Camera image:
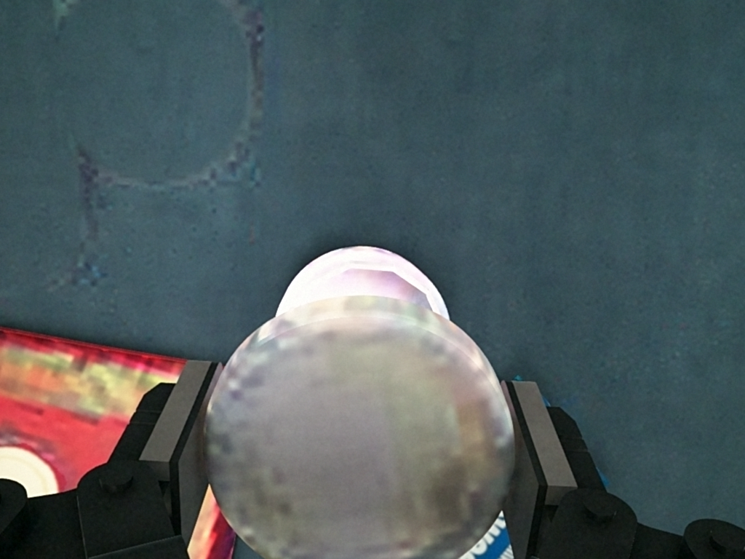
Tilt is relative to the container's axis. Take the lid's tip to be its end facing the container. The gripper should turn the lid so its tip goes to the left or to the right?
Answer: So the tip goes to the left.
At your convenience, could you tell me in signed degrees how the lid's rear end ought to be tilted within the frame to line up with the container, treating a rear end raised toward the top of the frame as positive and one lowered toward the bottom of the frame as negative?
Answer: +9°
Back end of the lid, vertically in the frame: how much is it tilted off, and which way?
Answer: 9°, down
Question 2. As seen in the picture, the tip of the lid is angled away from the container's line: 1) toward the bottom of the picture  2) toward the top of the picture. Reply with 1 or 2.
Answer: 2
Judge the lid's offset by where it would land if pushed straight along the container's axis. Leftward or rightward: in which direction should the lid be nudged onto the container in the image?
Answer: Rightward
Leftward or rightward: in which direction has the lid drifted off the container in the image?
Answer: Leftward
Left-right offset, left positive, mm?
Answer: 5.8 mm
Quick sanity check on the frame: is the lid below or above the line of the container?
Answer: Above
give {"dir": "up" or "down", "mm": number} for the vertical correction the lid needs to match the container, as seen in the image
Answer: {"dir": "down", "mm": 5.8}
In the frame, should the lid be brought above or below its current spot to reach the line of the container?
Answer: Below
